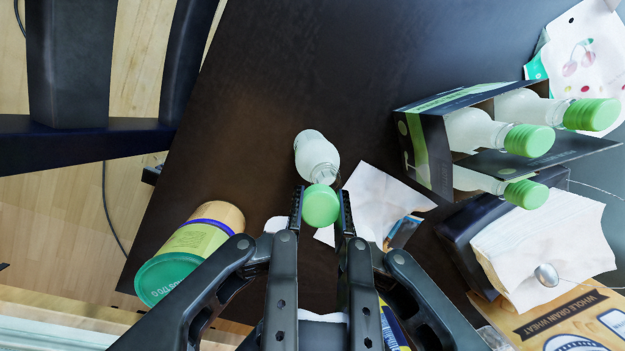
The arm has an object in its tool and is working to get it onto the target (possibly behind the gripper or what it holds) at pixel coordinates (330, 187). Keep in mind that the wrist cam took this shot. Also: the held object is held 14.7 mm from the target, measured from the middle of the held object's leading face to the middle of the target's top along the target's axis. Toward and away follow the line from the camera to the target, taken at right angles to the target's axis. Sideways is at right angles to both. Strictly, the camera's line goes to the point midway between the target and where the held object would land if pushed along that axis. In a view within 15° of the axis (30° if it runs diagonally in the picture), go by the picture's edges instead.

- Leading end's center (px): [318, 200]
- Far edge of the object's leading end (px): [325, 216]
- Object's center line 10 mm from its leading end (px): [319, 205]
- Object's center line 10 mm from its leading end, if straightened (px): [321, 207]
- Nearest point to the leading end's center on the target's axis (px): [334, 195]
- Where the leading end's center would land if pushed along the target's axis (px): [316, 191]
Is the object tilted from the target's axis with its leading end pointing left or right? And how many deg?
2° right
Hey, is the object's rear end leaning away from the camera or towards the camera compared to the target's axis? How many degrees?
9° towards
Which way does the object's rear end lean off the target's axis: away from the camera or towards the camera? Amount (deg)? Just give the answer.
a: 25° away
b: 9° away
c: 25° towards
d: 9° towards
d
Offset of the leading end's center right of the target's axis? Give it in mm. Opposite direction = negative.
-11.3
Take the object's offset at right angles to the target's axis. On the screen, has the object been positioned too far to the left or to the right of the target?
It has been positioned too far to the left.
